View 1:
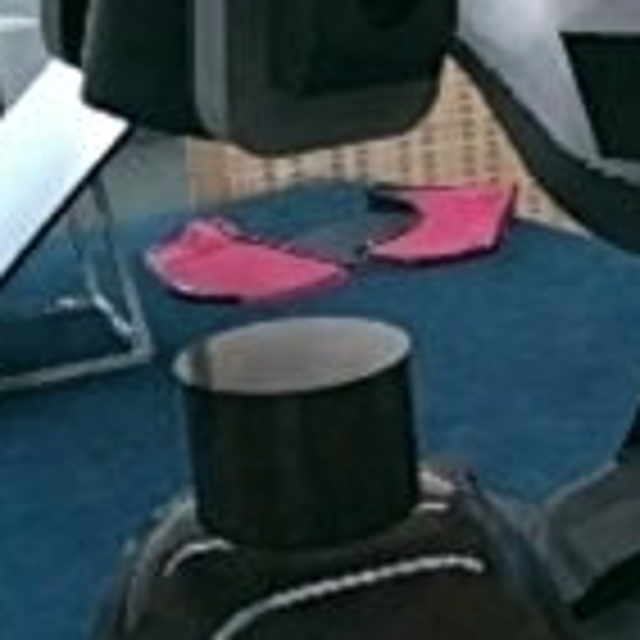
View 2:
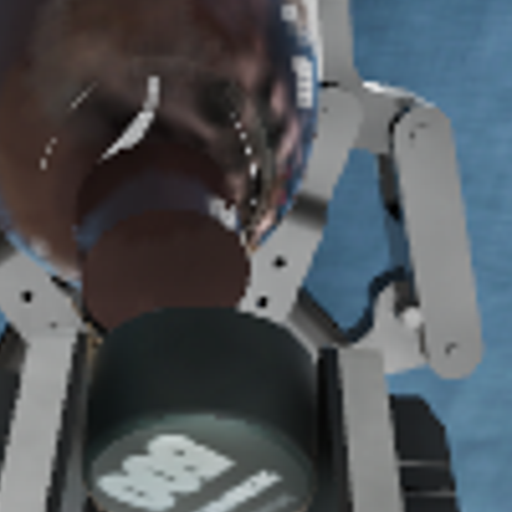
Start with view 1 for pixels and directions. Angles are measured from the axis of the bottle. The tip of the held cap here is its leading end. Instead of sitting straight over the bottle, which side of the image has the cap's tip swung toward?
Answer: Left
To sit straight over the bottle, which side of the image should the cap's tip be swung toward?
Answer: Right
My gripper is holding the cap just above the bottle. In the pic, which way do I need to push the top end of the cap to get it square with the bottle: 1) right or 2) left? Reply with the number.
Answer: 2
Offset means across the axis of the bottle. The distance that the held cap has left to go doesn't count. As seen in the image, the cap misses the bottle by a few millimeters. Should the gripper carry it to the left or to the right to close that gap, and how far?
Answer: To the right, 4 mm
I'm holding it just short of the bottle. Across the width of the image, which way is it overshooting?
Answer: To the left.
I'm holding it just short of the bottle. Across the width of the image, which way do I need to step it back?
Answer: To the right.
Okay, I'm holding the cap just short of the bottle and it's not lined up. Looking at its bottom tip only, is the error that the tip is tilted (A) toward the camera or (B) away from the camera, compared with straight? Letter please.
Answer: B
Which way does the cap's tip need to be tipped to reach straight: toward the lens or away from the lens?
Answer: Toward the lens, by 2°.
